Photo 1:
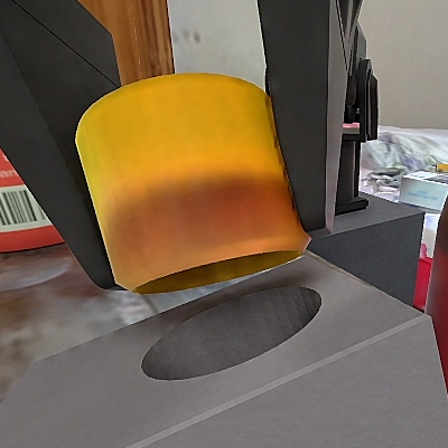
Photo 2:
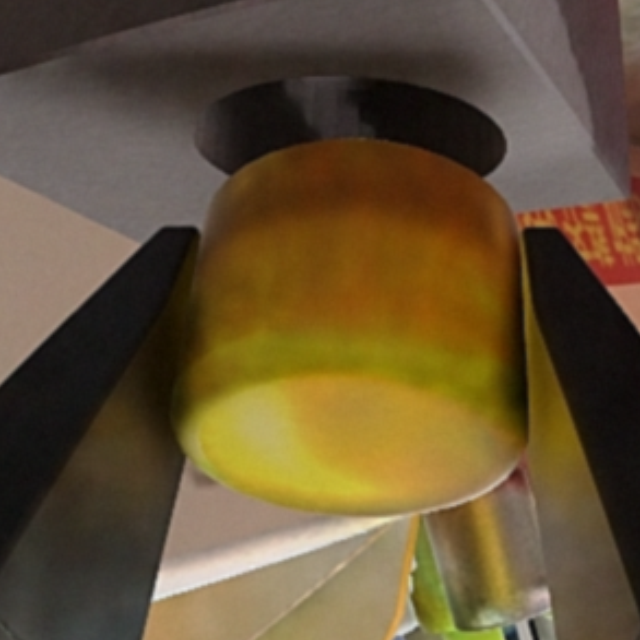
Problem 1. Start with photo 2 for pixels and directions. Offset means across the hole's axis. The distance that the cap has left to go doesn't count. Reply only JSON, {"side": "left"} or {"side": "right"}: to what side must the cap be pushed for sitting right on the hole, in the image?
{"side": "left"}
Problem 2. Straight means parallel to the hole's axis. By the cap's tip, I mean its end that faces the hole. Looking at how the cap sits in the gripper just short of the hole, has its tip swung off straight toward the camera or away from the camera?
Its tip has swung 20° away from the camera.
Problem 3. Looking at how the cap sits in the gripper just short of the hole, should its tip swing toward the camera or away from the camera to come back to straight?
Its tip should swing 20° toward the camera.
